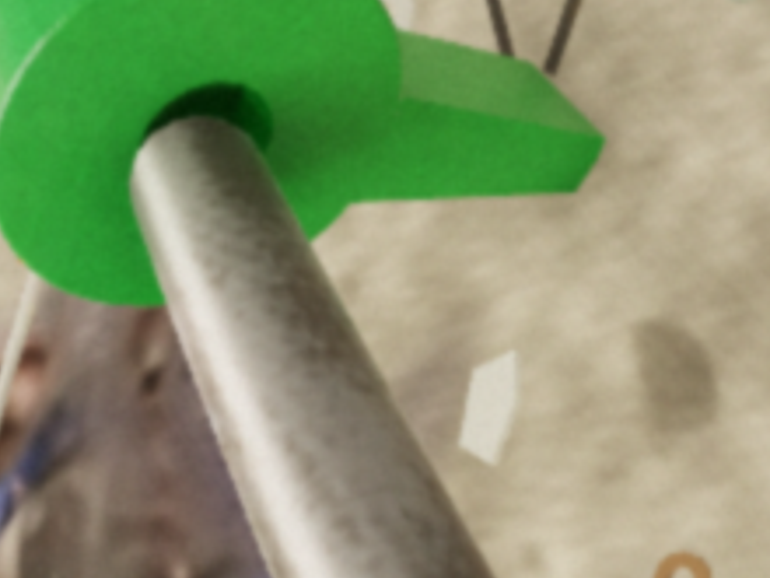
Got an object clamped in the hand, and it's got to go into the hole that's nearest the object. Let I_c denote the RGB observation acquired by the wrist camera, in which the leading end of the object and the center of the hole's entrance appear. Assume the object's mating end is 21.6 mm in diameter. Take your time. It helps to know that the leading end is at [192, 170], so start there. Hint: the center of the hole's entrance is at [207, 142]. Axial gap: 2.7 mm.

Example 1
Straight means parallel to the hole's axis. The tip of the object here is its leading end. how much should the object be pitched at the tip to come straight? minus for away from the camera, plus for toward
+9°
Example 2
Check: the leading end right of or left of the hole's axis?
left
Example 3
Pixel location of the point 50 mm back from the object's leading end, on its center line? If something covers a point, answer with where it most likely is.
[287, 378]
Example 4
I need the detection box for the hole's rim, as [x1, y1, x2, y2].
[139, 82, 272, 199]
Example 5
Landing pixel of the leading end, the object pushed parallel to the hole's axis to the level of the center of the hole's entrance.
[186, 160]
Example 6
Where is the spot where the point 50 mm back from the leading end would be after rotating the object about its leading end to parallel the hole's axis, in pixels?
[326, 397]
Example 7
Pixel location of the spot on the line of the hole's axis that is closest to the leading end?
[213, 152]
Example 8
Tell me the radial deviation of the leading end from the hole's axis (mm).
4.4 mm
